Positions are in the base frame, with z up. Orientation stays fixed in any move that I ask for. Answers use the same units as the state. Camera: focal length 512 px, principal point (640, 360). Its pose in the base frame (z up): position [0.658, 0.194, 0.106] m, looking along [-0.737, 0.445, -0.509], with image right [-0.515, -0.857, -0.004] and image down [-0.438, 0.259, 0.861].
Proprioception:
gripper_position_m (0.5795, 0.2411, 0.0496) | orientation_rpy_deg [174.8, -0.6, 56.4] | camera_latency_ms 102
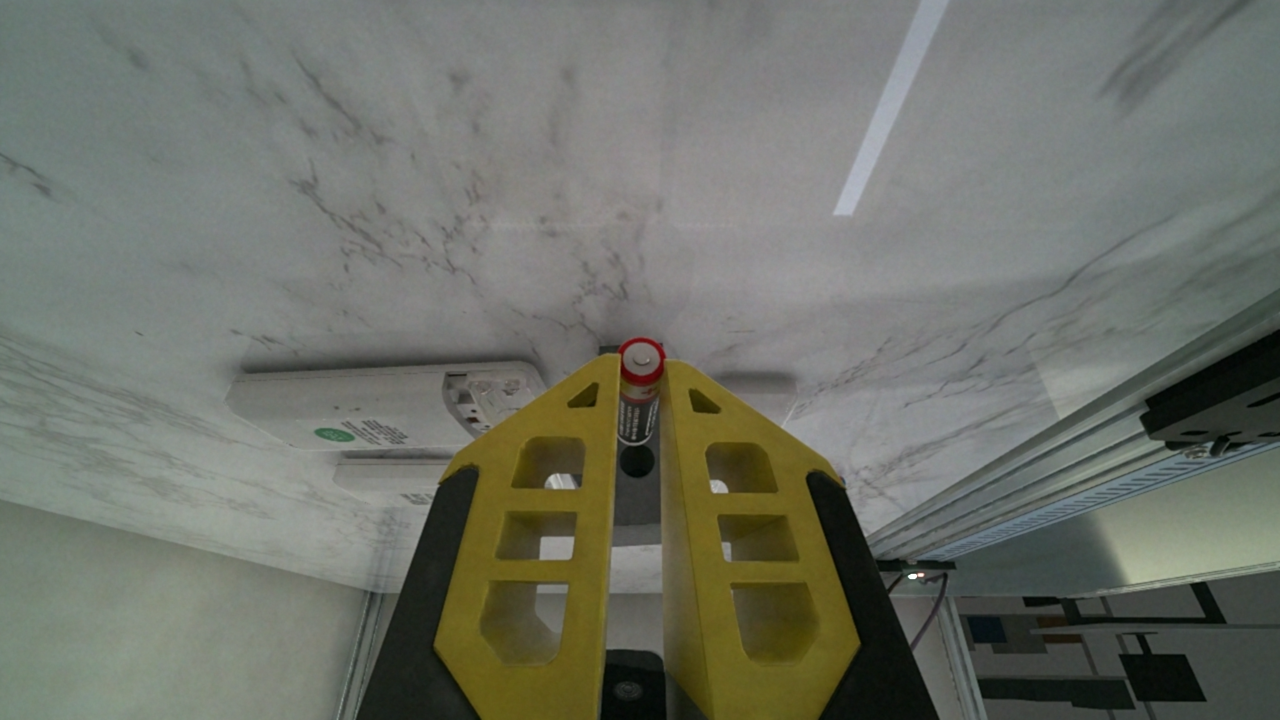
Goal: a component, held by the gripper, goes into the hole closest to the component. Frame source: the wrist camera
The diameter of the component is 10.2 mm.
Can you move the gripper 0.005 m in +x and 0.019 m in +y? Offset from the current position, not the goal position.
(0.0050, 0.0190, 0.0000)
